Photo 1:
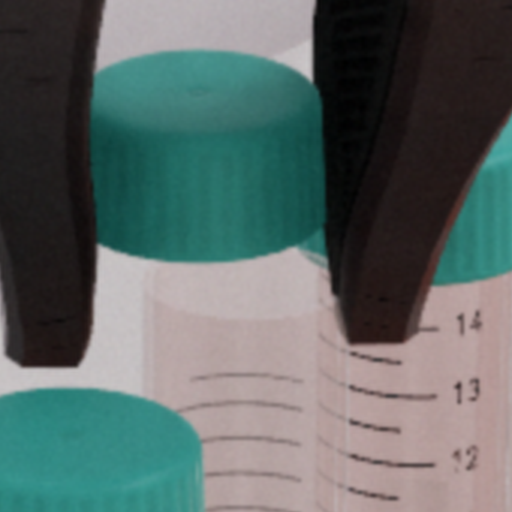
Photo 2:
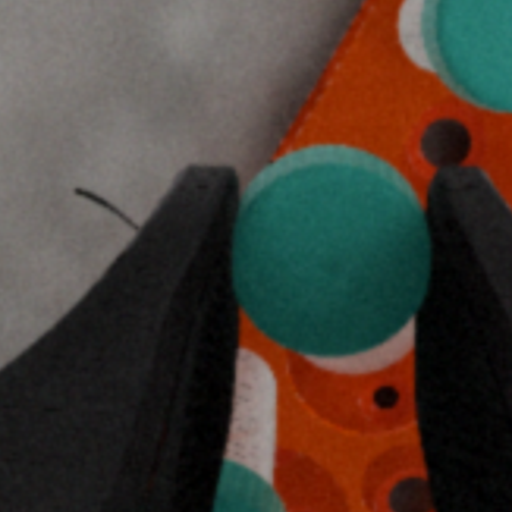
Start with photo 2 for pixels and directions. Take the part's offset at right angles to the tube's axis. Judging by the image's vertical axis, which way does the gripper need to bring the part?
Down
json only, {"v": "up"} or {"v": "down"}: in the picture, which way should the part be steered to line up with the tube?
{"v": "down"}
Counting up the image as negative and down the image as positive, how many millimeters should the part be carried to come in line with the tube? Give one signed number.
+8 mm
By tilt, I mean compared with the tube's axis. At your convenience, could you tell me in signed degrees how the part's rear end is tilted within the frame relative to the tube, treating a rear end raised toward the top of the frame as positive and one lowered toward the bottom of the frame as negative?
-2.1°
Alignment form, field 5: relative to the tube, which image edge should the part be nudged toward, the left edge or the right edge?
Right edge
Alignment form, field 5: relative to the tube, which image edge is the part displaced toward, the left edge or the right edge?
Left edge
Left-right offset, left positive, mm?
3 mm
